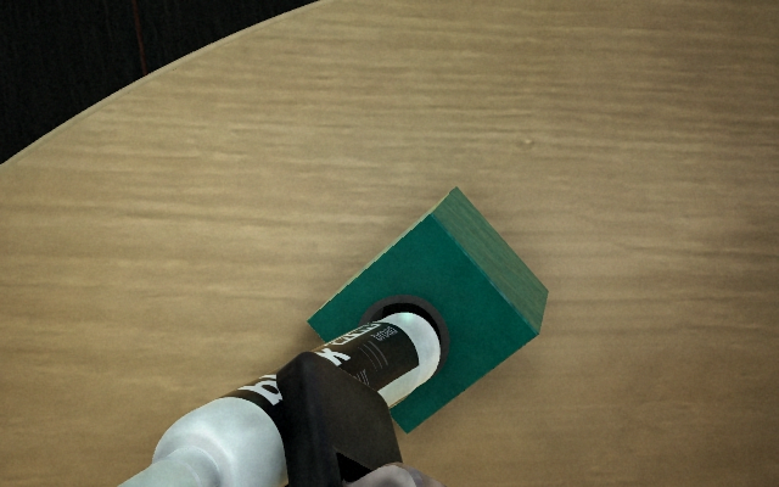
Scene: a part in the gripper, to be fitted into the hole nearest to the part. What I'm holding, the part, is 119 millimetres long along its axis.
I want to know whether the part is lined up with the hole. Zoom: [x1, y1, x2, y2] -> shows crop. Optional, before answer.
[230, 237, 480, 487]
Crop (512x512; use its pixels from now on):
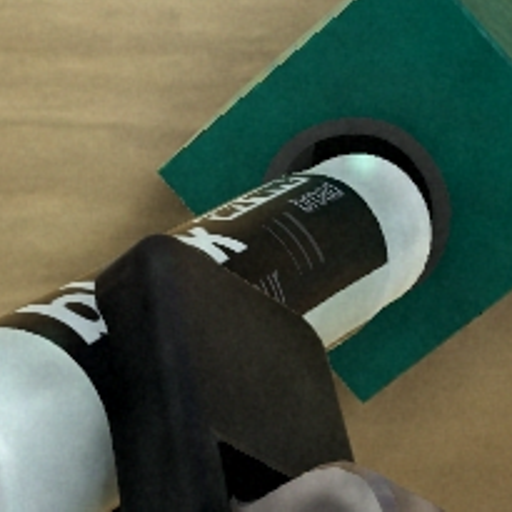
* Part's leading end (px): [356, 229]
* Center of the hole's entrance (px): [351, 210]
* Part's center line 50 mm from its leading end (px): [182, 334]
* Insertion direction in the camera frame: [0.24, -0.24, 0.94]
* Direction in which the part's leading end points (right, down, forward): [0.33, -0.07, 0.94]
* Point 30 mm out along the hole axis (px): [287, 307]
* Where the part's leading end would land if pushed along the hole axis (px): [374, 200]
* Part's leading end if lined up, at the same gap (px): [332, 238]
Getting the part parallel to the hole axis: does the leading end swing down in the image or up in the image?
Up
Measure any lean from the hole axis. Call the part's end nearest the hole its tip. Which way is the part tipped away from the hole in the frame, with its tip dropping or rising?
dropping
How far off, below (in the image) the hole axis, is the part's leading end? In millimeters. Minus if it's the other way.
-1.5
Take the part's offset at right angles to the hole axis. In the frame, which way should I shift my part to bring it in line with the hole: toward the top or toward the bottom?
bottom
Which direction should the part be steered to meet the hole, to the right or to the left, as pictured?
It should be steered to the left.
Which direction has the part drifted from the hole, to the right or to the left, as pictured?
It has drifted to the right.
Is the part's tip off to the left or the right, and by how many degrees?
The right, 6°
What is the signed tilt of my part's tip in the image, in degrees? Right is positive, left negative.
6°
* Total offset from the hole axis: 3.2 mm
